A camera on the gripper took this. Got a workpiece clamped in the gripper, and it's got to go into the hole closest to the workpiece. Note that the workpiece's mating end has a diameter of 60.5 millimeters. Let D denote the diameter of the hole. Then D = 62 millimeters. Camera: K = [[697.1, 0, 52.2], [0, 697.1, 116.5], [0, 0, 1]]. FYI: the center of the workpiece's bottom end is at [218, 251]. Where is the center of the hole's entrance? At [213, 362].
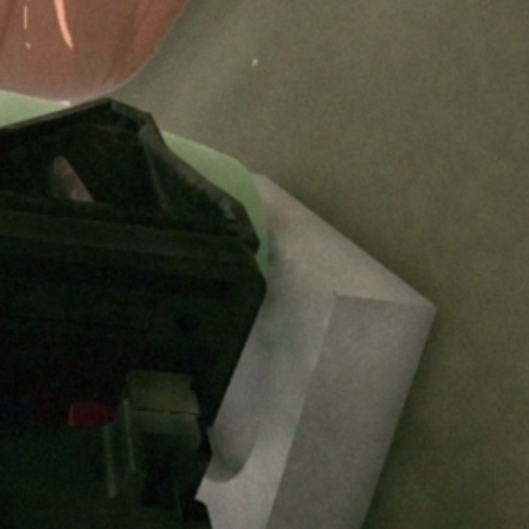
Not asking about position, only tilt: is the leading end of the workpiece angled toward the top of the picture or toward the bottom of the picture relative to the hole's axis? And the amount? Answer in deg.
3° up
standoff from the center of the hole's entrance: 3 mm
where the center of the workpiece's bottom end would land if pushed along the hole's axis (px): [227, 252]
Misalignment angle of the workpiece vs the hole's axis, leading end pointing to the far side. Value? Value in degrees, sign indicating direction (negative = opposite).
4
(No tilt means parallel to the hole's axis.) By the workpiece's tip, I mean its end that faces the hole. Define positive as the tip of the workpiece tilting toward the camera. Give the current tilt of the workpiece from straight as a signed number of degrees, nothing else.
-4
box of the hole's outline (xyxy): [174, 254, 267, 483]
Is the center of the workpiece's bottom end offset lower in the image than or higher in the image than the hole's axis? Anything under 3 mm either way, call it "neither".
higher
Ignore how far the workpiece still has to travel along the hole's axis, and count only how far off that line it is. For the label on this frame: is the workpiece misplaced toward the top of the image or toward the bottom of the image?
Top
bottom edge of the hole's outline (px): [206, 479]
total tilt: 5°
